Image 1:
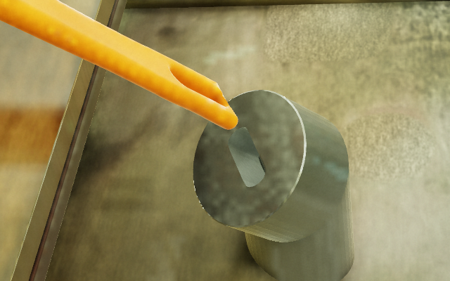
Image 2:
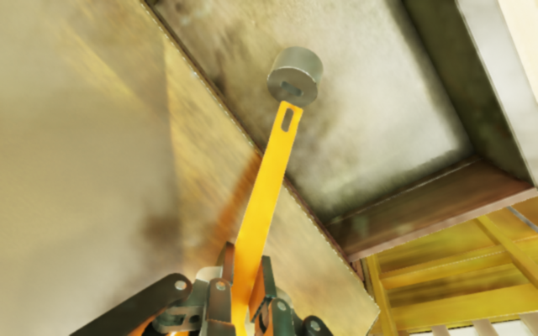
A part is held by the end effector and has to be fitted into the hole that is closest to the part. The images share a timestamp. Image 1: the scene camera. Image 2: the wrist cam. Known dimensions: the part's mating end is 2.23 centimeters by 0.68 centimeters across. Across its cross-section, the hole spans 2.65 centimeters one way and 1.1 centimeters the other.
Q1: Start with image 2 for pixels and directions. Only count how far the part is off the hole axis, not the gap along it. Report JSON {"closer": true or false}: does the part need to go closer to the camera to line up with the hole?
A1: {"closer": false}
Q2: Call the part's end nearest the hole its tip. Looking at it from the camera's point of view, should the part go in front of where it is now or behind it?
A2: behind
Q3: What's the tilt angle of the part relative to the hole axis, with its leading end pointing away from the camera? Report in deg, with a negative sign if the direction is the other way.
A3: 1
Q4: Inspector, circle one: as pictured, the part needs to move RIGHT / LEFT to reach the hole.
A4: Left
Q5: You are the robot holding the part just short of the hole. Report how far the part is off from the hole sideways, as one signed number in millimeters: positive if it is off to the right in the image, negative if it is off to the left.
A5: +6 mm
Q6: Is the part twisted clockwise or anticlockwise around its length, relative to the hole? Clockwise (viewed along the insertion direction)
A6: anticlockwise
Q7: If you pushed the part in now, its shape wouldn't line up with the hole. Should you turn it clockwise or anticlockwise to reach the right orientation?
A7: Turn it clockwise.
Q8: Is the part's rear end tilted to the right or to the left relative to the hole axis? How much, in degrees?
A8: right, 1°
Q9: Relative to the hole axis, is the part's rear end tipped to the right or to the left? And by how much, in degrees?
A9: right, 1°
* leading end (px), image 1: (224, 107)
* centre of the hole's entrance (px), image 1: (246, 157)
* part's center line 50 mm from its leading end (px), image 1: (129, 62)
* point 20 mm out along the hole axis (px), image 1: (213, 143)
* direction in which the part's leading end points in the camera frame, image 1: [0.61, 0.27, 0.75]
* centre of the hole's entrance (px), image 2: (291, 89)
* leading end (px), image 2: (292, 105)
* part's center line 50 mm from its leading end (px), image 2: (278, 150)
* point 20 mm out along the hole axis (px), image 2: (286, 103)
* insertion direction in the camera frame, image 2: [0.29, -0.87, 0.40]
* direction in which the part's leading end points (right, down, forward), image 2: [0.28, -0.87, 0.41]
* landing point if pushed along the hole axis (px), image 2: (300, 79)
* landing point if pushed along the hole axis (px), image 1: (280, 133)
